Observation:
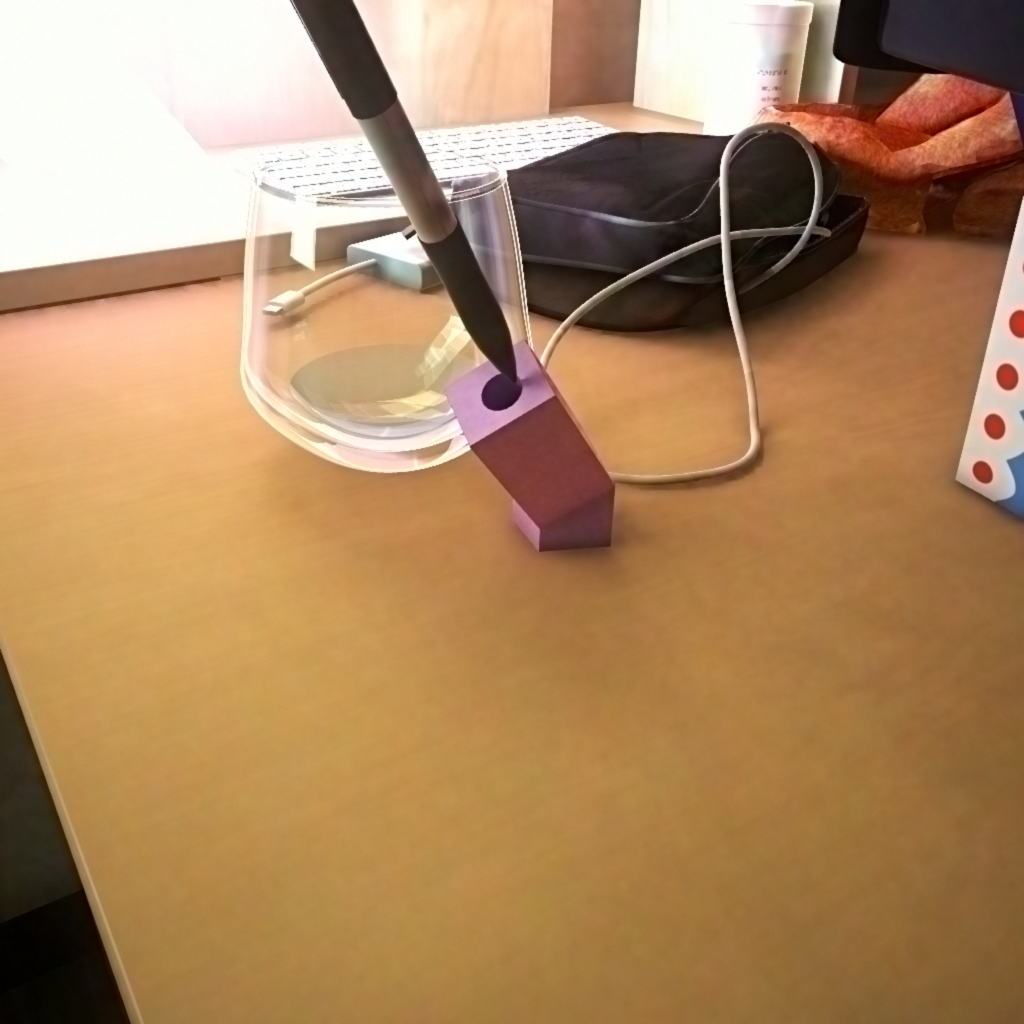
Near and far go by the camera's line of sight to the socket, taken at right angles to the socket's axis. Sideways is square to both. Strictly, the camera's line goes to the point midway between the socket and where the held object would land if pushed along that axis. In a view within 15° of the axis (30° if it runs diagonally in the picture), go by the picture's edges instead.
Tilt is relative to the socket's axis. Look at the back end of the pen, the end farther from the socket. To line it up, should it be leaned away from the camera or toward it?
Toward it

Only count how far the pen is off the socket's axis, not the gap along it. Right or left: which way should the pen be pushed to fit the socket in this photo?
It should be pushed to the left.

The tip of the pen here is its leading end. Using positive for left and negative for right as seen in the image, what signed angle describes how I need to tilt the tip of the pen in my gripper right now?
-6°

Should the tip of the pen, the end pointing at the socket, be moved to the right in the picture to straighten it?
Yes

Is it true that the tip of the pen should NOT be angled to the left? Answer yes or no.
yes
